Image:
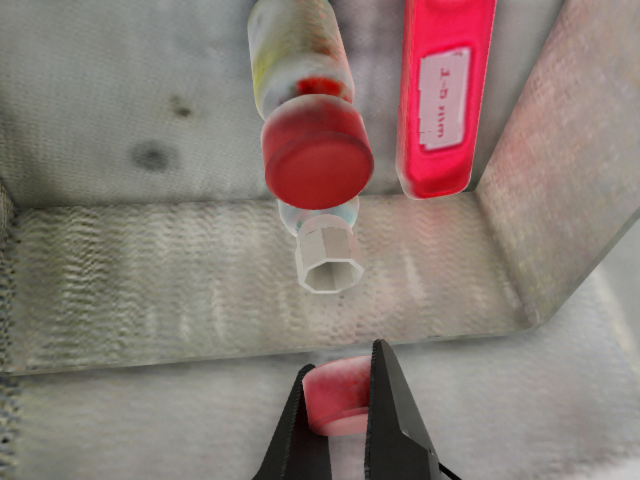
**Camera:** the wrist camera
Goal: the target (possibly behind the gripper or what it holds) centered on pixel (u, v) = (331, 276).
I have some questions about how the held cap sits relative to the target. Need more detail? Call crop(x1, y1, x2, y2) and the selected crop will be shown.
crop(230, 210, 500, 480)
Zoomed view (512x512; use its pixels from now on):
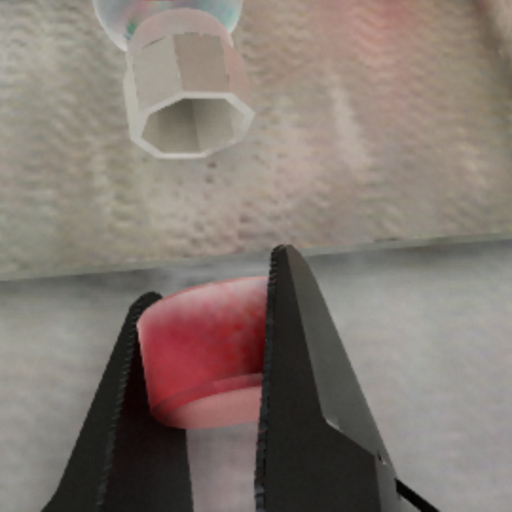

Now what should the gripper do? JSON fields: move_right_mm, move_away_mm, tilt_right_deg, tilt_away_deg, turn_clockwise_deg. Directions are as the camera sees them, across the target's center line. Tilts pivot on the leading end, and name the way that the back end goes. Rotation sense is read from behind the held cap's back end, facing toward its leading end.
{"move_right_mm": 0.2, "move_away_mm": -6.6, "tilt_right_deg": -1, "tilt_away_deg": -6, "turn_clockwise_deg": 0}

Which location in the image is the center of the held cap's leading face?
[222, 306]

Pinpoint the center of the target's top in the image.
[192, 126]

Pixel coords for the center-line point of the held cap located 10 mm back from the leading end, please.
[237, 383]

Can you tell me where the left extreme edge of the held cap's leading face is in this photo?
[137, 322]

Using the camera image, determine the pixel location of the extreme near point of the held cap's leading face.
[217, 279]

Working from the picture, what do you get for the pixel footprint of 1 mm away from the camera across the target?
3.8

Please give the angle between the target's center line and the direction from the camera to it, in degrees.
58°

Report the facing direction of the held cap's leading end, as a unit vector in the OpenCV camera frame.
[-0.16, -0.85, 0.51]

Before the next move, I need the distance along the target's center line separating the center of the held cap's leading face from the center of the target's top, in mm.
24 mm

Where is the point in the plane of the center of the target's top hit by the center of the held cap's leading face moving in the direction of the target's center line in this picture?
[195, 151]

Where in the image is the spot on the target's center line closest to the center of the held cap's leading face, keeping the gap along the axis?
[220, 286]

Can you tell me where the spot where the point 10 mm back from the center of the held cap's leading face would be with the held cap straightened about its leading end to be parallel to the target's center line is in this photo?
[235, 381]
